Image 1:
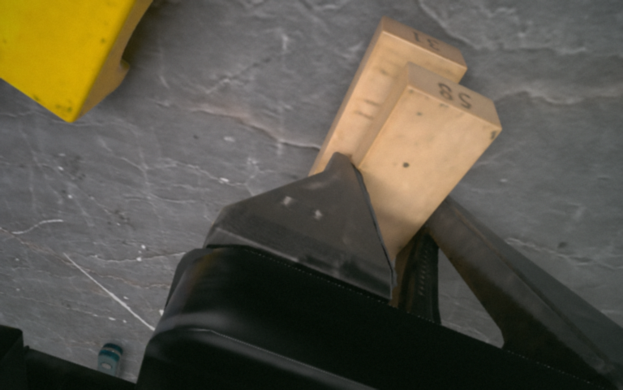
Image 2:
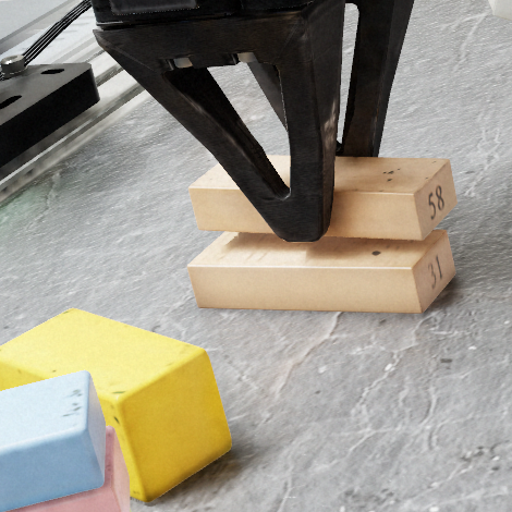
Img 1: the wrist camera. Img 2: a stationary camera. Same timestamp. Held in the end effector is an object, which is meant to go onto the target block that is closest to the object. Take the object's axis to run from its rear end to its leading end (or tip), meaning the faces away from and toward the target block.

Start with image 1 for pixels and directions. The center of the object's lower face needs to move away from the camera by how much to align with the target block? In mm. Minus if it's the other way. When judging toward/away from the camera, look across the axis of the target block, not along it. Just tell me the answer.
-5
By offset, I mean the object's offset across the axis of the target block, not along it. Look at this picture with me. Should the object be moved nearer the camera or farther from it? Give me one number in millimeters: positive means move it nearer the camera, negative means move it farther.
+5 mm
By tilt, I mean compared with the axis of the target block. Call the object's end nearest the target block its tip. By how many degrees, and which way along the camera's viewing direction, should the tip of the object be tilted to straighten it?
2° away from the camera
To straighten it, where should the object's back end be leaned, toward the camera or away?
It should be leaned toward the camera.
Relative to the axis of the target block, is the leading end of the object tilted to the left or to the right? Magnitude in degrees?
right, 1°
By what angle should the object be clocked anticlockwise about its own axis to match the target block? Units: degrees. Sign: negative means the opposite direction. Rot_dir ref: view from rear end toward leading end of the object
1
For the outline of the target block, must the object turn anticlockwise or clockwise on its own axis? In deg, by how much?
anticlockwise, 1°
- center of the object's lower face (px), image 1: (380, 185)
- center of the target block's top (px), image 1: (363, 160)
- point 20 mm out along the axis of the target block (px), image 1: (360, 200)
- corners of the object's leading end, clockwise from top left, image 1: (407, 59), (493, 99), (361, 269), (300, 245)
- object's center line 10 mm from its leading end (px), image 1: (379, 206)
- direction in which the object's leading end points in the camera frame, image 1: [0.16, -0.63, 0.76]
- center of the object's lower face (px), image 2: (325, 217)
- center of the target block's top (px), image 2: (314, 247)
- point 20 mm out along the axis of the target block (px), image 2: (298, 184)
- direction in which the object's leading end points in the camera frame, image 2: [0.19, 0.92, 0.36]
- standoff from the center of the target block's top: 6 mm
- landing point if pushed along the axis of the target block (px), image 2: (330, 237)
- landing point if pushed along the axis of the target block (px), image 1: (380, 173)
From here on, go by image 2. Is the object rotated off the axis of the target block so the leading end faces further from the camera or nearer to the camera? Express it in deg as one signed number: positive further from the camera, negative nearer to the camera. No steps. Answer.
1
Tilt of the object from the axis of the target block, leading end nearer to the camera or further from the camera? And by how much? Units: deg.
further, 1°
